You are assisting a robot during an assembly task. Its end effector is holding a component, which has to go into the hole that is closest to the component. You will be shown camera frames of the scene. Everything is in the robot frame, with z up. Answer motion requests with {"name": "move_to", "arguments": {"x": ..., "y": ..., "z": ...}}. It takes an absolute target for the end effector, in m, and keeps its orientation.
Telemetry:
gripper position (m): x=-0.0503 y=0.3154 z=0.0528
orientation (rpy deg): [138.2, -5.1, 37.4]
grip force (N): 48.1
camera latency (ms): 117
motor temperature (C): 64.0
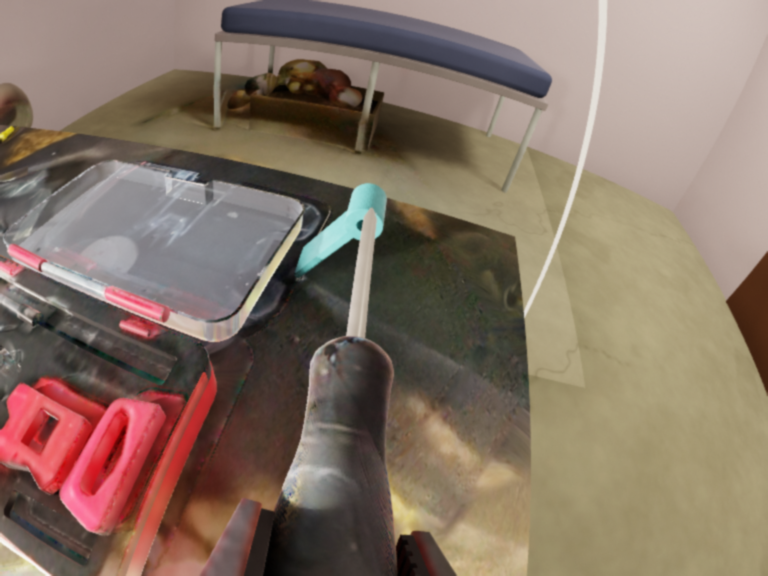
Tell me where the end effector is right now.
x=-0.0503 y=0.3154 z=0.0528
